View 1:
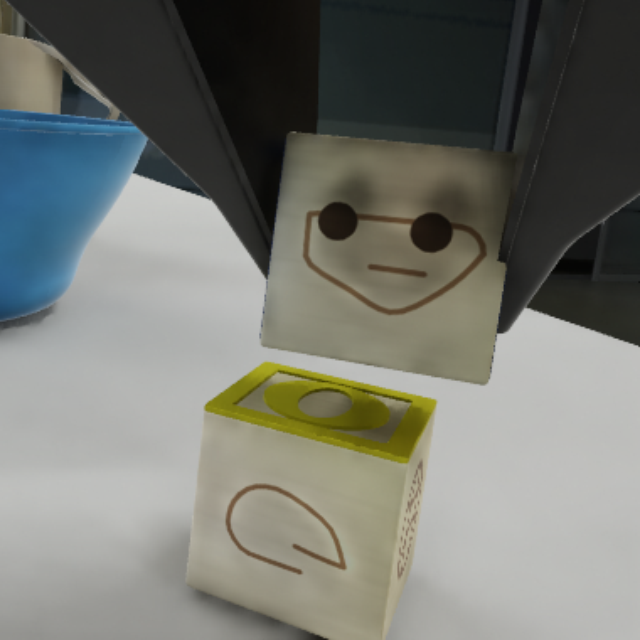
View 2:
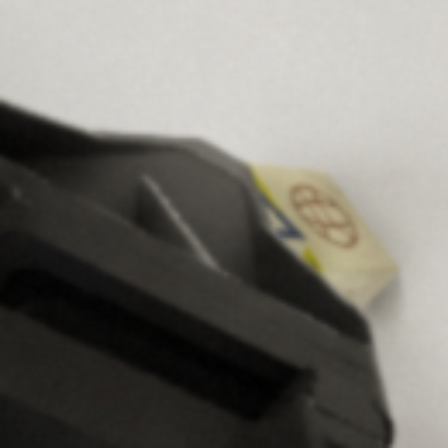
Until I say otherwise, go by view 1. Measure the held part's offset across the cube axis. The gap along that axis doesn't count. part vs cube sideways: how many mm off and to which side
5.4 mm, right
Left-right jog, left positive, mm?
5.4 mm
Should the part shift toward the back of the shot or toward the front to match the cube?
Toward the back
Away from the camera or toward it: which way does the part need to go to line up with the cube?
away
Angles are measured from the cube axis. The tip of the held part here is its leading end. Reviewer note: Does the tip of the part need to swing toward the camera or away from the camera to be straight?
The tip needs to swing 4° away from the camera.
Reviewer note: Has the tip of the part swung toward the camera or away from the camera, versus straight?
The tip has swung 4° toward the camera.
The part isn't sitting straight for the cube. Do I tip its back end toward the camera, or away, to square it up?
Toward
